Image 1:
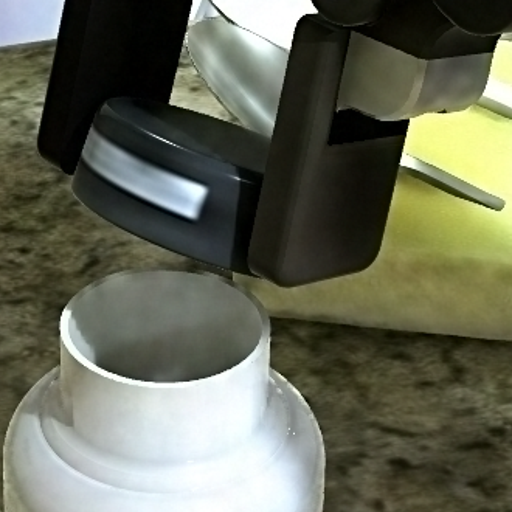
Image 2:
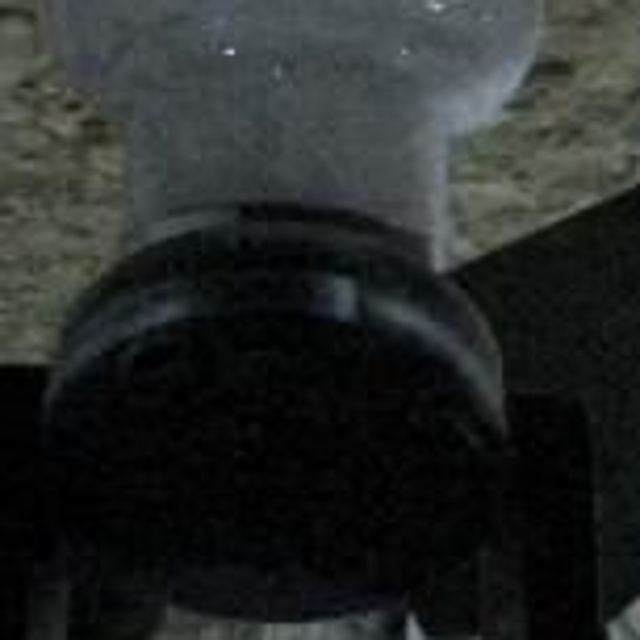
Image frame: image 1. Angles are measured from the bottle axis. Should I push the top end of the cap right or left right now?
Left
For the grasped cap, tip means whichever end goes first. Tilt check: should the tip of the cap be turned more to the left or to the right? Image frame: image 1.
right
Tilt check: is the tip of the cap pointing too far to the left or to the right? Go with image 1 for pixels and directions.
left
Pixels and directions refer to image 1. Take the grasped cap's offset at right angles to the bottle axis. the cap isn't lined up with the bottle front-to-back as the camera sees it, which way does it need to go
forward, toward the camera
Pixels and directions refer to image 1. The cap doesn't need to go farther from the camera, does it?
No, it doesn't.
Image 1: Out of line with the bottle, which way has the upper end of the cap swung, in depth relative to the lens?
Away from the lens
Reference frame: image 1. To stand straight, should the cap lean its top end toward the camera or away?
toward
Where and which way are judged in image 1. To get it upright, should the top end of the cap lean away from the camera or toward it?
toward
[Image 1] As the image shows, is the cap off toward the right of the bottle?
Yes
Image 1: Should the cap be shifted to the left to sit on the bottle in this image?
Yes
